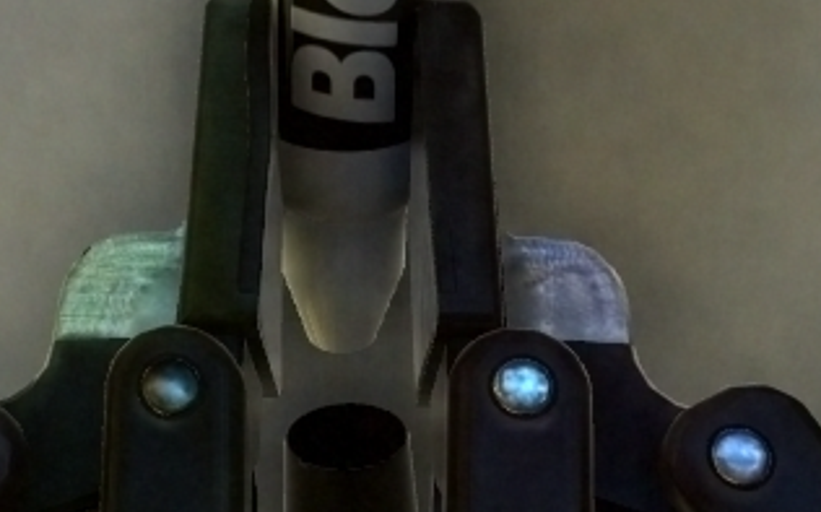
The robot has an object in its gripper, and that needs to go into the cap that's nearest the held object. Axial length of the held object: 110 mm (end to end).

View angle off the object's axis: 58 deg
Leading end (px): (341, 334)
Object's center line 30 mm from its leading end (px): (344, 100)
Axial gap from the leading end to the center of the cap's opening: 14.5 mm
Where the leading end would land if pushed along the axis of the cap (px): (347, 437)
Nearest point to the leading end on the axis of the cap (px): (341, 333)
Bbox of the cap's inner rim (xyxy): [288, 403, 405, 469]
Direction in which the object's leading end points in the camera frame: [-0.02, 0.87, 0.49]
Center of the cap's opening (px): (346, 435)
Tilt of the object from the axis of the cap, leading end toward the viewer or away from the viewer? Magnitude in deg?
Away, 3 deg
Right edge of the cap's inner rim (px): (405, 432)
